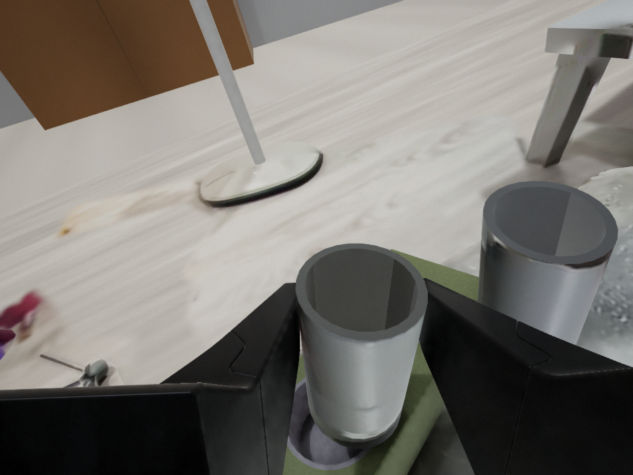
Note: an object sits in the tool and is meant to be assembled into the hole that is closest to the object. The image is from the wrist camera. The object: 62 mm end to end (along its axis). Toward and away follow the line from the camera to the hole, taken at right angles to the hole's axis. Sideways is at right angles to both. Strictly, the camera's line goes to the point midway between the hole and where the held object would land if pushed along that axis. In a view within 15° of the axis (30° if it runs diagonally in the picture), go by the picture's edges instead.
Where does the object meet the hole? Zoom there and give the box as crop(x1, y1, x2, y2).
crop(210, 175, 510, 475)
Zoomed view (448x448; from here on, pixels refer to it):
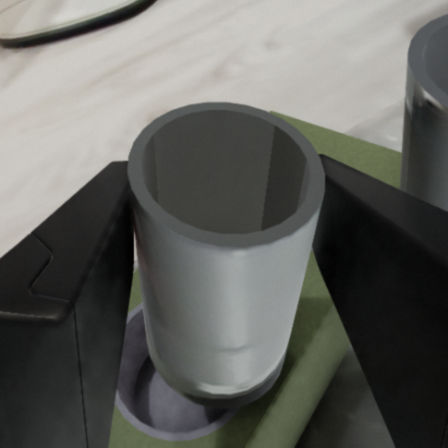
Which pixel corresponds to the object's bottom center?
[214, 336]
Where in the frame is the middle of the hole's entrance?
[178, 357]
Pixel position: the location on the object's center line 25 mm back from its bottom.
[217, 281]
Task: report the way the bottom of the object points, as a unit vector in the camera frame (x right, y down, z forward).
[0.04, 0.76, 0.65]
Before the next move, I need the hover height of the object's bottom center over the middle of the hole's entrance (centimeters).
0.81
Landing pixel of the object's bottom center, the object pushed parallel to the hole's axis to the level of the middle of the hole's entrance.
[220, 351]
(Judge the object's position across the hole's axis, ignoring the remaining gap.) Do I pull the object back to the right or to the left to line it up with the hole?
left
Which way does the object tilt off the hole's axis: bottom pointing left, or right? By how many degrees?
11° left
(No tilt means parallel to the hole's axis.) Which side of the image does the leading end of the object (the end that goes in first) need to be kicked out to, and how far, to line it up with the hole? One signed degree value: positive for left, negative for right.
-11°
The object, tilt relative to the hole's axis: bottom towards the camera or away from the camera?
away
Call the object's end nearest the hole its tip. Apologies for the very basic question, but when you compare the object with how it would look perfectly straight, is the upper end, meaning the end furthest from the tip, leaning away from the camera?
No
